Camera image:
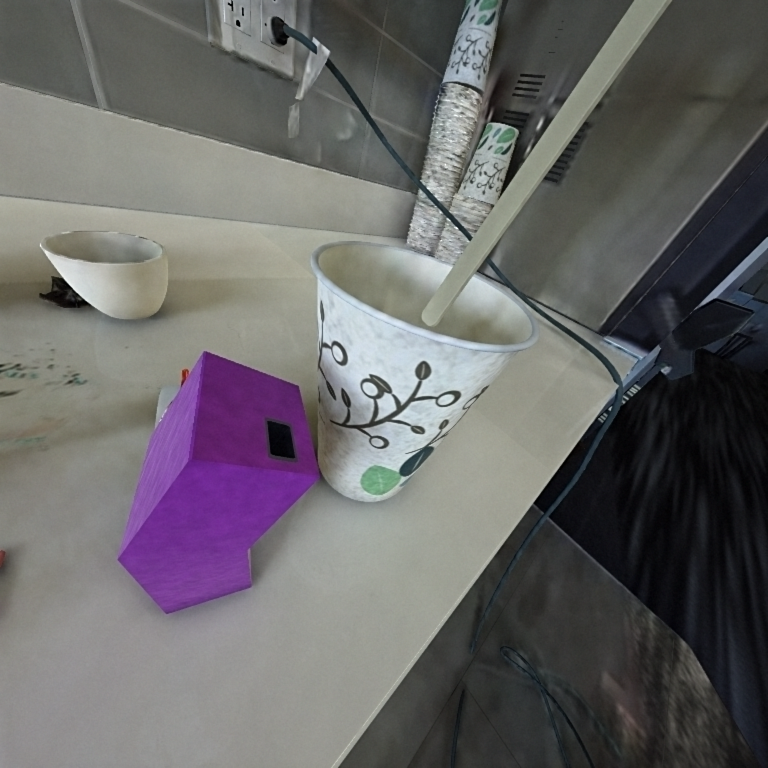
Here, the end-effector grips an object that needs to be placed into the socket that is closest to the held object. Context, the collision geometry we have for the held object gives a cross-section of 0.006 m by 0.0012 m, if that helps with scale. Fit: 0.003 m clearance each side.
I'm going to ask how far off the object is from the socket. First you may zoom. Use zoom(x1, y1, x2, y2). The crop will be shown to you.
zoom(100, 220, 500, 620)
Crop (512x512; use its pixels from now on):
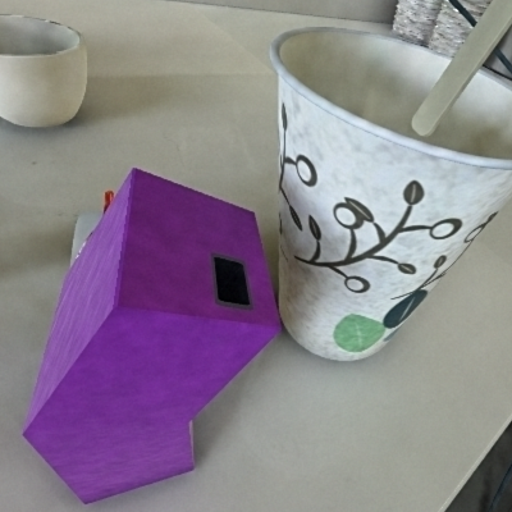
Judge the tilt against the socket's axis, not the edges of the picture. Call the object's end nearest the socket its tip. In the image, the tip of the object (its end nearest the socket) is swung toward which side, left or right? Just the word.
right
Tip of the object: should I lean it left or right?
Left.
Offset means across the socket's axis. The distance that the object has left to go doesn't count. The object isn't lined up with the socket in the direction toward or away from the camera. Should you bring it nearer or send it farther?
Nearer
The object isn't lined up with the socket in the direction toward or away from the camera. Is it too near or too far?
Too far
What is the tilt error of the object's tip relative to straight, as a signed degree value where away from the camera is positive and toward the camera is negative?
+6°
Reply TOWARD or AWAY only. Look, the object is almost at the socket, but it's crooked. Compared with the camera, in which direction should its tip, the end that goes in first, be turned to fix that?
TOWARD
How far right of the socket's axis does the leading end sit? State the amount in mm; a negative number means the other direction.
8
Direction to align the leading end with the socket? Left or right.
left
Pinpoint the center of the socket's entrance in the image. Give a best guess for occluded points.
[231, 280]
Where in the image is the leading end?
[417, 132]
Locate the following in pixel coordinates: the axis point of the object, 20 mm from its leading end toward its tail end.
[487, 32]
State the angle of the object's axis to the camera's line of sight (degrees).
81°
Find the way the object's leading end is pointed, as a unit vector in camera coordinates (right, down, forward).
[-0.52, 0.75, 0.41]
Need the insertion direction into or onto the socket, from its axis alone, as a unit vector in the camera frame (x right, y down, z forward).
[-0.65, 0.69, 0.31]
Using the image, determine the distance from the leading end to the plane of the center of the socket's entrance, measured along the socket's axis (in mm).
49 mm
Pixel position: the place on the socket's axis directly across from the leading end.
[383, 103]
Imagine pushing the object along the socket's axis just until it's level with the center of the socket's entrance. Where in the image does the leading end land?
[270, 291]
